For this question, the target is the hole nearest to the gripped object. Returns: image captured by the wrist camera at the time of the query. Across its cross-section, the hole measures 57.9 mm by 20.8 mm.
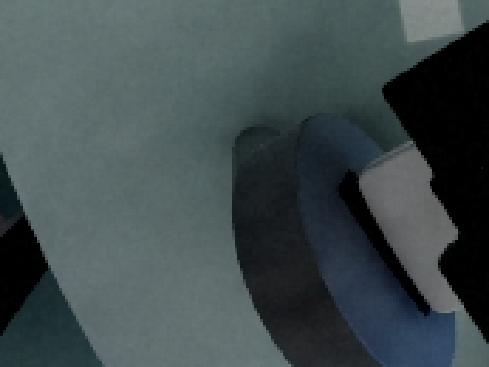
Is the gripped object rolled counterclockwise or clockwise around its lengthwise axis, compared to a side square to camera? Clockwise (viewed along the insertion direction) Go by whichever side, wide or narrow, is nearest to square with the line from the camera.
counterclockwise

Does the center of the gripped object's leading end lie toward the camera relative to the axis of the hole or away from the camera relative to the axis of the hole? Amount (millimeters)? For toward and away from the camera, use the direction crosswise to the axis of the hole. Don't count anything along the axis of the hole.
Unclear from this view: somewhere between 7.0 mm toward and 5.0 mm away. I'd look again from closer, or from another side.

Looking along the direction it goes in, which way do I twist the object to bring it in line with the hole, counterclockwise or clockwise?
Twist it 9° counterclockwise.

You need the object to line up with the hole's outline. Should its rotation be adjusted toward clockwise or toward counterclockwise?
It should be adjusted toward counterclockwise.

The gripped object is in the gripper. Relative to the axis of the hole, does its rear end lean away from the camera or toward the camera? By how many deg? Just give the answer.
toward, 1 degree
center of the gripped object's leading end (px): (398, 241)
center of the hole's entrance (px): (388, 244)
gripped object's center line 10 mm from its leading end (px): (423, 229)
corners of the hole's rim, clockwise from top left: (349, 164), (431, 285), (427, 321), (336, 192)
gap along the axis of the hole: 4.3 mm
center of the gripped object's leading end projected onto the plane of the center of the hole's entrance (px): (387, 245)
